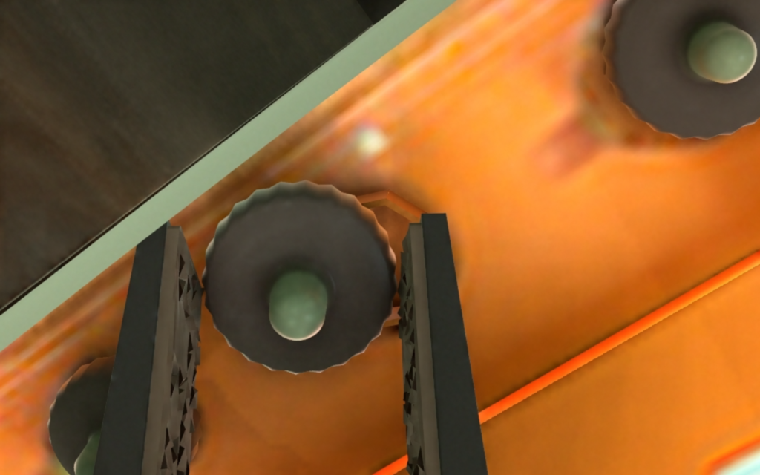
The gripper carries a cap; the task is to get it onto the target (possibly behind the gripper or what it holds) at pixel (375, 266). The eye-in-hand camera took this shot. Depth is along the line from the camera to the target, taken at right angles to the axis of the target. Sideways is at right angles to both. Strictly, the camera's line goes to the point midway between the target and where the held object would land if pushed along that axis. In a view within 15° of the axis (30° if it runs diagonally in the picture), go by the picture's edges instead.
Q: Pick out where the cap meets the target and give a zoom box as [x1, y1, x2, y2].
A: [160, 0, 590, 430]
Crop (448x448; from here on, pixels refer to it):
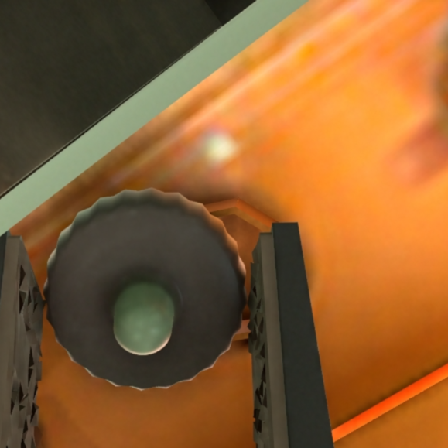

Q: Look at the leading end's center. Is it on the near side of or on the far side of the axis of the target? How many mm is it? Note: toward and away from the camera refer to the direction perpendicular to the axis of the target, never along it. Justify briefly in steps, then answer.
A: Leading end at (147, 282), target at (224, 277)
Gap along the axis ≈ 19.0 mm
Pushed straight on, it lands at (165, 248)
Its miss has a component of 5.6 px to the near side
Scale that way ≈ 4.56 px/mm
Offset = 5.6 / 4.56 = 1.2 mm
Answer: Near side, 1.2 mm

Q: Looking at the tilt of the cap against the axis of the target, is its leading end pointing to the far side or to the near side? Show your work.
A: Leading end at (147, 282)
20 mm back along its center line: (143, 323)
If it were straight, that would be at (123, 327)
The difference has a component of 10.4 px to the near side
At about 5.59 px/mm, that's 10.4 / 5.59 = 1.9 mm
Its tail end leans asin(1.9 / 20) = 5° that way, so its leading end points to the far side
Answer: Far side
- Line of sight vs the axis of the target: 22°
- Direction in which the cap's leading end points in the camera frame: [-0.06, -0.29, 0.95]
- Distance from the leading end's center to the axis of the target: 13.4 mm
